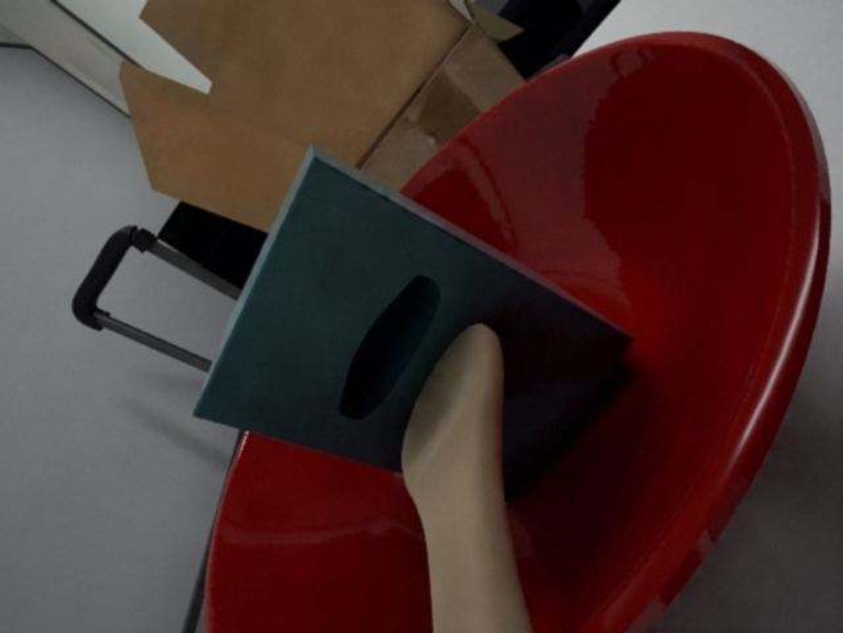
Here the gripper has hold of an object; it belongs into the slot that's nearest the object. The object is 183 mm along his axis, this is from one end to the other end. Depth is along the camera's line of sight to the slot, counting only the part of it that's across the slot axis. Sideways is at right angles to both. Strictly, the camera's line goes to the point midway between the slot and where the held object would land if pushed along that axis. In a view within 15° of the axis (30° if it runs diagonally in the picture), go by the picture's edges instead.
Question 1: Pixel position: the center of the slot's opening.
(386, 351)

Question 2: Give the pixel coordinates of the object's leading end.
(443, 365)

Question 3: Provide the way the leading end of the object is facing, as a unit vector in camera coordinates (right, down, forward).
[-0.01, -0.32, 0.95]

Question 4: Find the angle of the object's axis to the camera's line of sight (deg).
25.3

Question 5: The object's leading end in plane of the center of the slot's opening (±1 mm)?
yes

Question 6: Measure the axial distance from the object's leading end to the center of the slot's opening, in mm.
0.4

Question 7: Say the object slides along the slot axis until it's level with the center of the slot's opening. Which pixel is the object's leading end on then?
(442, 364)

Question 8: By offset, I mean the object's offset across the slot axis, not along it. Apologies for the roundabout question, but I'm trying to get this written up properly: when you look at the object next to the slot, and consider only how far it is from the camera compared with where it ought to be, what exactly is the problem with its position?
It's too far from the camera

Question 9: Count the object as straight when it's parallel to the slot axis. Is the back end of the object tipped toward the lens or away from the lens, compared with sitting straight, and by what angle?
Toward the lens, 10.4°

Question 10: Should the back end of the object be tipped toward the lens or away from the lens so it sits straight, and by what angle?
Away from the lens, 10.4°

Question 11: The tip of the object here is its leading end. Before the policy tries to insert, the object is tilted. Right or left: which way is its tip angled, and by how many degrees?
Right, 9.7 degrees

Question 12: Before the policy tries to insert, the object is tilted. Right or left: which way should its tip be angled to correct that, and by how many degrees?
Left, 9.7 degrees
